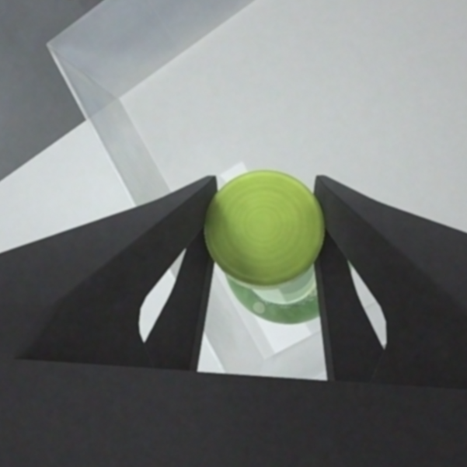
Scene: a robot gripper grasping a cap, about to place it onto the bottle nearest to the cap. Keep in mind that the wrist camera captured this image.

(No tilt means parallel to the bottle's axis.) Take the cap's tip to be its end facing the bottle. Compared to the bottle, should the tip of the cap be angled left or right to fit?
Right.

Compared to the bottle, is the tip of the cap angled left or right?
Left.

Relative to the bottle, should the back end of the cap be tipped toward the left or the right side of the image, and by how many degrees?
Toward the left side, 5 degrees

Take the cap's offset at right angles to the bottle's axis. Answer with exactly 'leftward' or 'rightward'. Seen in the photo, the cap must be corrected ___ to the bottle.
rightward

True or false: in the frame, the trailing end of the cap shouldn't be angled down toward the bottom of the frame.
False

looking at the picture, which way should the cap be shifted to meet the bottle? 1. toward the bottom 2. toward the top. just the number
1
